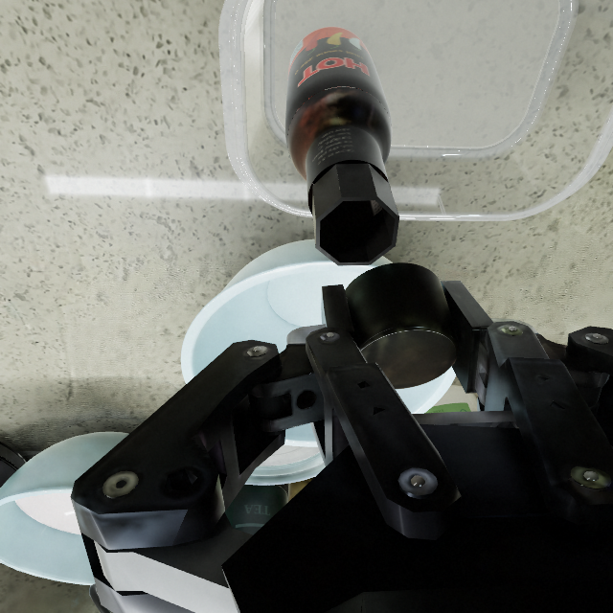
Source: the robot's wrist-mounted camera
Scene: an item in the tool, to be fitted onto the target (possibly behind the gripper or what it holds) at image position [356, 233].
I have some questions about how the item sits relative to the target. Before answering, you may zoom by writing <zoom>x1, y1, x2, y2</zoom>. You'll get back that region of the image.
<zoom>250, 110, 550, 410</zoom>
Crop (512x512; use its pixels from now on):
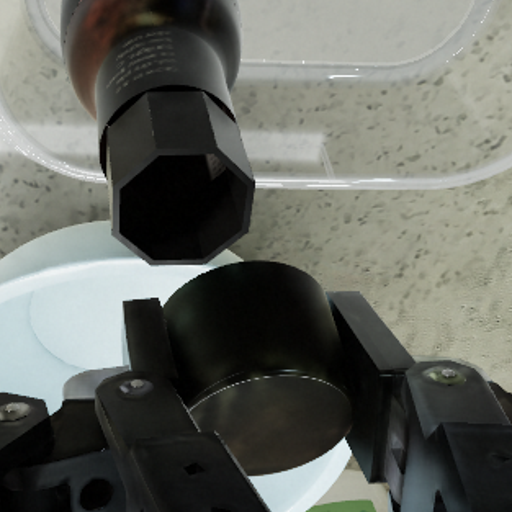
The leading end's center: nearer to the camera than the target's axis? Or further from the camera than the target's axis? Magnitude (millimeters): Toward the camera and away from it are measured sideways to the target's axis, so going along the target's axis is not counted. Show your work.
Leading end at [240, 321], target at [181, 210]
Gap along the axis ≈ 11.6 mm
Pushed straight on, it lands at [231, 284]
Its miss has a component of 83.3 px further from the camera
Scale that way ≈ 3.96 px/mm
Offset = 83.3 / 3.96 = 21.0 mm
Answer: further, 21.0 mm
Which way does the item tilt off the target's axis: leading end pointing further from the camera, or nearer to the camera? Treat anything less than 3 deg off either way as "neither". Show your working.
Leading end at [240, 321]
20 mm back along its center line: [257, 403]
If it were straight, that would be at [258, 396]
The difference has a component of 7.5 px further from the camera
At about 3.68 px/mm, that's 7.5 / 3.68 = 2.0 mm
Its rear end leans asin(2.0 / 20) = 6° that way, so its leading end points nearer to the camera
Answer: nearer
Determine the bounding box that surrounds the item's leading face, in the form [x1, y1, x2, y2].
[154, 258, 327, 375]
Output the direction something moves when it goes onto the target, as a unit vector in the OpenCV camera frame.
[-0.04, -0.68, 0.73]
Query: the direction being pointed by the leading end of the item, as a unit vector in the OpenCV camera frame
[-0.05, -0.75, 0.66]
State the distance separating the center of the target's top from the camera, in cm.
16.5 cm
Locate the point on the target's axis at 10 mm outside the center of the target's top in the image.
[188, 241]
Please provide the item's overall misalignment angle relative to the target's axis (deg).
6 deg
